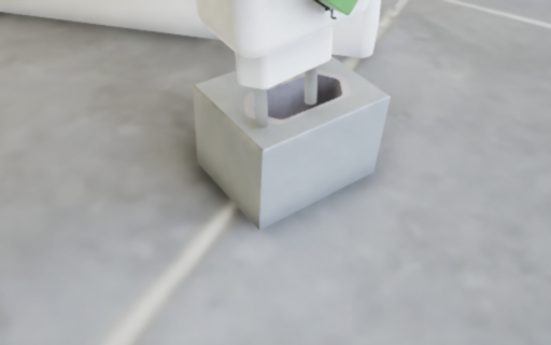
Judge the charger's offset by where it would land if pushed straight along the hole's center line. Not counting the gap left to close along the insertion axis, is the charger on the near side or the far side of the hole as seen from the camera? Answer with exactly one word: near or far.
near
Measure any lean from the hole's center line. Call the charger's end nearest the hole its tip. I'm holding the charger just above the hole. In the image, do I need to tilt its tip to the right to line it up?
No
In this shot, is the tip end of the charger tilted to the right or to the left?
It's tilted to the right.
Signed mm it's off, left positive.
3.2 mm
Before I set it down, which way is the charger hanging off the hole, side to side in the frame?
Left
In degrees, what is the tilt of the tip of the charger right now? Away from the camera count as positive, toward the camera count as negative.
+3°
